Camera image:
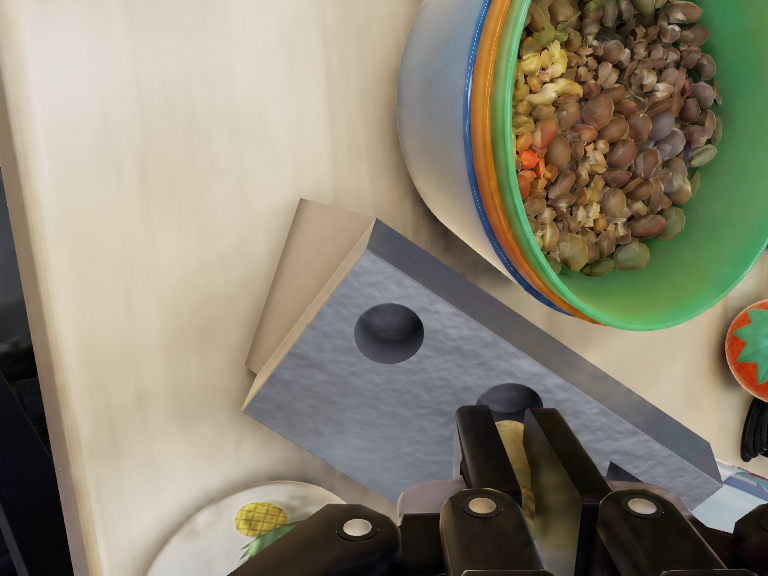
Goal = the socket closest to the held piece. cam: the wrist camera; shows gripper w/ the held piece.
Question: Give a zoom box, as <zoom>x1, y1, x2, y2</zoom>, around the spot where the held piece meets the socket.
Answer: <zoom>400, 310, 600, 510</zoom>
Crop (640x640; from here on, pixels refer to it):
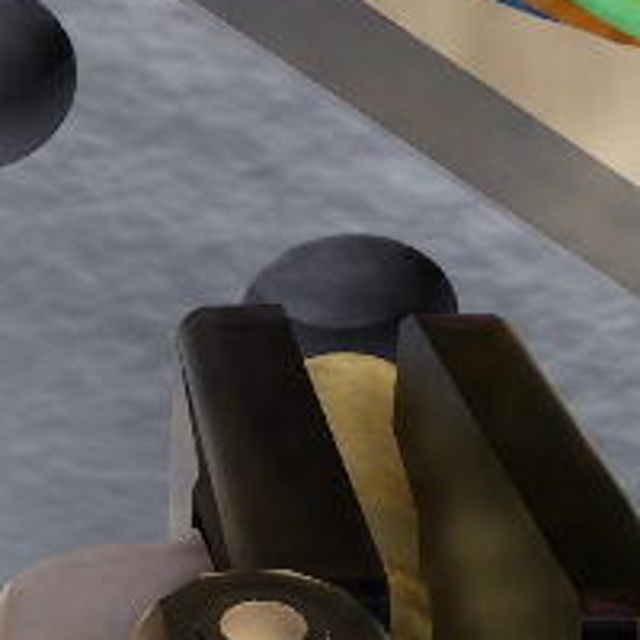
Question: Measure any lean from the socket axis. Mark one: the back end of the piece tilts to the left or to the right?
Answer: right
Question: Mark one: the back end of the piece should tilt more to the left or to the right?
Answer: left
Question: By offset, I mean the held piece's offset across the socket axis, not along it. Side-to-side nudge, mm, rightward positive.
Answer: 1.1 mm
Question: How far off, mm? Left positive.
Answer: 1.1 mm
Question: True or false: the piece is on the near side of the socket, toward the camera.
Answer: True
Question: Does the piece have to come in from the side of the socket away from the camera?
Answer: No
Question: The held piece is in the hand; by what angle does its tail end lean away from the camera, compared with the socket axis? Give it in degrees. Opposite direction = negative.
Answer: -1
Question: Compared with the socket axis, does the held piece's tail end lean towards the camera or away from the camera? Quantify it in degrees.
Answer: 1° towards
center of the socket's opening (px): (347,325)
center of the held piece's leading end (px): (331,425)
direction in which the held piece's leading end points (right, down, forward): [0.07, -0.47, 0.88]
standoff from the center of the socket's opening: 0.0221 m
